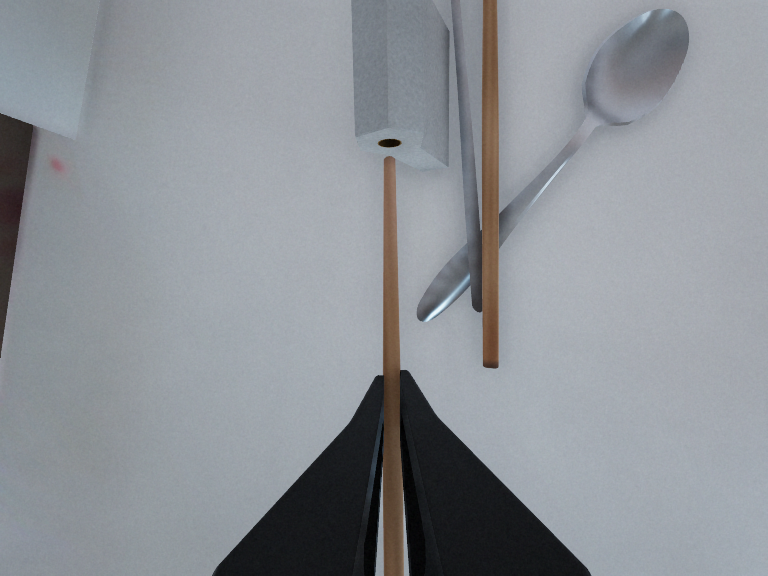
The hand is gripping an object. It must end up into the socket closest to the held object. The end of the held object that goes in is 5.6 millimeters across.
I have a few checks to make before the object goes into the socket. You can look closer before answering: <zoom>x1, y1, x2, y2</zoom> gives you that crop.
<zoom>350, 110, 470, 230</zoom>
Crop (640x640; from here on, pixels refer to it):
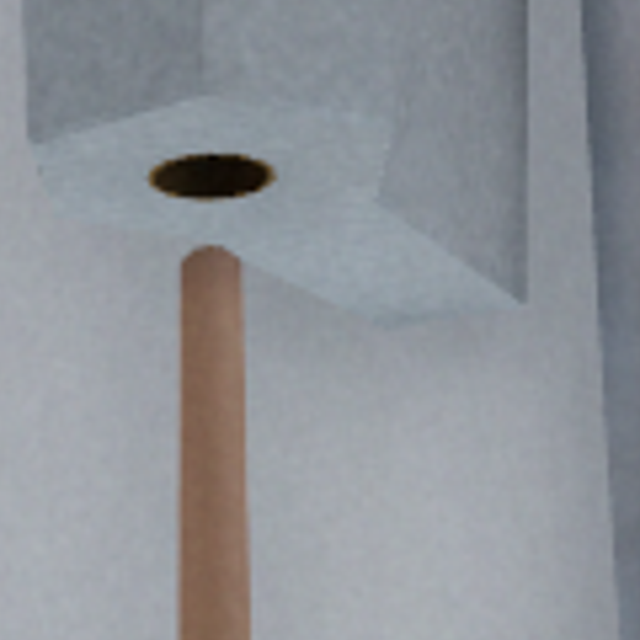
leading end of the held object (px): (210, 256)
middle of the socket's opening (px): (211, 177)
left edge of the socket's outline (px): (152, 179)
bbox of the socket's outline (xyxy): [154, 155, 269, 198]
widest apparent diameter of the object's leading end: 64 px
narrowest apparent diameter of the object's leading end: 28 px
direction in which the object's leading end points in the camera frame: [-0.01, -1.00, 0.01]
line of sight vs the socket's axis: 70°
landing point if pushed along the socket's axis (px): (209, 179)
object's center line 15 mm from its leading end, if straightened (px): (213, 470)

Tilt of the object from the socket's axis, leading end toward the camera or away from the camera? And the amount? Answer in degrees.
away, 7°

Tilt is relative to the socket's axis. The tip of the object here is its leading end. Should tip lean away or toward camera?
toward
